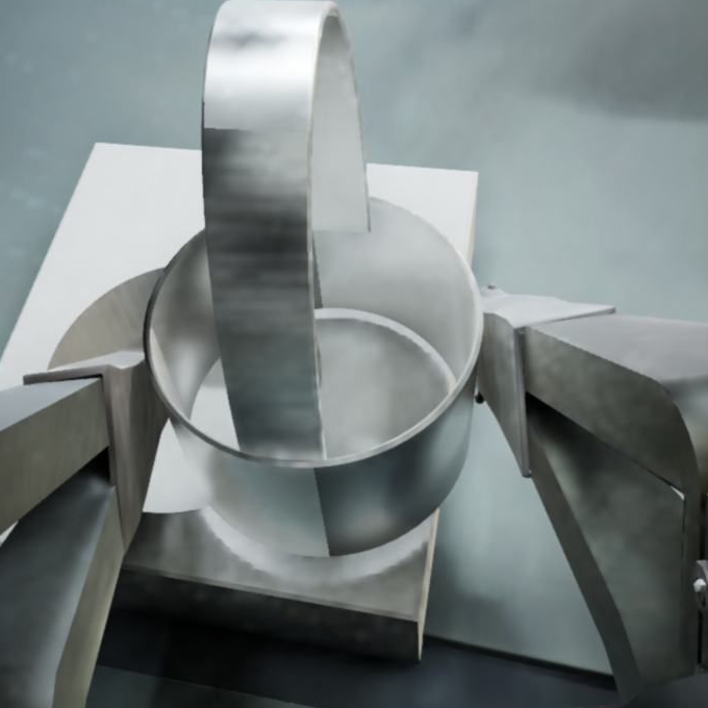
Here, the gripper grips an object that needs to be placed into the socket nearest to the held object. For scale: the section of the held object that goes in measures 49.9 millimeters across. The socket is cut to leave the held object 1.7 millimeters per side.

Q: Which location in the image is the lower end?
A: (326,419)
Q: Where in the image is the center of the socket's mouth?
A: (180,377)
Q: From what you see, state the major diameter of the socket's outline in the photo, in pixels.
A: 288
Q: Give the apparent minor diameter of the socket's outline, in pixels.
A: 240
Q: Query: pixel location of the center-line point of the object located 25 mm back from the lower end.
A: (313,337)
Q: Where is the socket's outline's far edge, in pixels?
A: (150,270)
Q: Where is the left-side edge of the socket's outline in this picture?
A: (42,422)
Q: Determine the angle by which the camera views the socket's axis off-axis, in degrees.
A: 33
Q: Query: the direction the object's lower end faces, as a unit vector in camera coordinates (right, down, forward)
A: [0.10, 0.61, 0.79]
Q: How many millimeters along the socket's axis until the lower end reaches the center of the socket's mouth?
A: 3.5 mm
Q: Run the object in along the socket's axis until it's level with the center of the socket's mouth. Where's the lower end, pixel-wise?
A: (327,428)
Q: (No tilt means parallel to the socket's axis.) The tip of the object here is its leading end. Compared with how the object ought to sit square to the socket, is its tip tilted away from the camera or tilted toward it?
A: Toward it
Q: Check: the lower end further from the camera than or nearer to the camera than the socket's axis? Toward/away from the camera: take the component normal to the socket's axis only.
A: Nearer
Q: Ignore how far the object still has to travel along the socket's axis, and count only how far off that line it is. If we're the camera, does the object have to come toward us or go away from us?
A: away from us
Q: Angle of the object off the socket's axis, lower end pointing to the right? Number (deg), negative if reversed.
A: -2
